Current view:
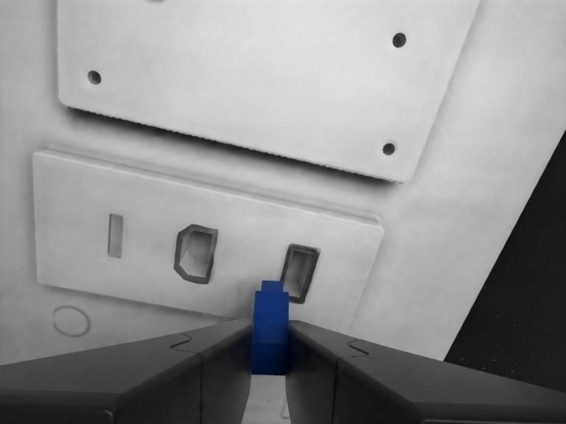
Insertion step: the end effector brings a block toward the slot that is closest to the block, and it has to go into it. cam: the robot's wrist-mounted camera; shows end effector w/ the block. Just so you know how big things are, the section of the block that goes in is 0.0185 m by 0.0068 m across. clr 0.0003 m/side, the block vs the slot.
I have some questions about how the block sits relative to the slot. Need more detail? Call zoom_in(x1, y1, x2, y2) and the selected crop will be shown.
zoom_in(180, 200, 380, 400)
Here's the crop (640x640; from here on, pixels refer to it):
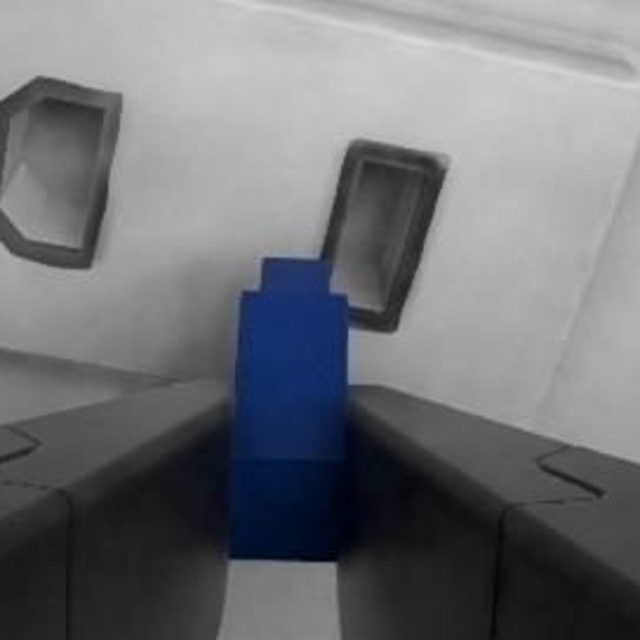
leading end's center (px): (292, 338)
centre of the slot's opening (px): (374, 240)
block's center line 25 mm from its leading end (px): (286, 501)
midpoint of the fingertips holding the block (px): (300, 422)
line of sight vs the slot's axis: 32 deg
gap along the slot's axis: 11 mm
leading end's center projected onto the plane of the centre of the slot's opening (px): (294, 279)
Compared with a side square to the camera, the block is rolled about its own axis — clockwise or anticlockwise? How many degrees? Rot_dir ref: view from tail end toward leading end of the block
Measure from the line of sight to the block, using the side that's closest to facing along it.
0 deg
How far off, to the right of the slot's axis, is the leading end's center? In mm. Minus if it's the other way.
-9
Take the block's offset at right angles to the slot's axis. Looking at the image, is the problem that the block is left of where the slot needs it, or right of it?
It's left of it.
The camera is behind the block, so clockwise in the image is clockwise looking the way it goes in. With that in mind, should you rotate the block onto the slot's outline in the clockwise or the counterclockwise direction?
Rotate it in the clockwise direction.
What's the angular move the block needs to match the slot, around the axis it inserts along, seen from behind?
10 degrees clockwise
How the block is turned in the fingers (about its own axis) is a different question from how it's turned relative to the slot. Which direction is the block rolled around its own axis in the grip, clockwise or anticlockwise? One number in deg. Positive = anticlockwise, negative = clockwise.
0
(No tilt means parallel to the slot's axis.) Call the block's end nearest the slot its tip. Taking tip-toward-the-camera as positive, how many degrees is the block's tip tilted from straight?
-6 degrees
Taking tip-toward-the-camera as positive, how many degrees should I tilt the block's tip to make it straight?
6 degrees
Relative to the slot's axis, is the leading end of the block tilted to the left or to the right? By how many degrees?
0 deg
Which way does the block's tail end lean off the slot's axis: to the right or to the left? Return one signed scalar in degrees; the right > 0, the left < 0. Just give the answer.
0
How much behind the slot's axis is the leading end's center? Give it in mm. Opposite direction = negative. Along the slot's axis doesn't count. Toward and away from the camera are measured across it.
+5
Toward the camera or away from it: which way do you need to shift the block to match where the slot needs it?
Toward
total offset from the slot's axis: 10 mm
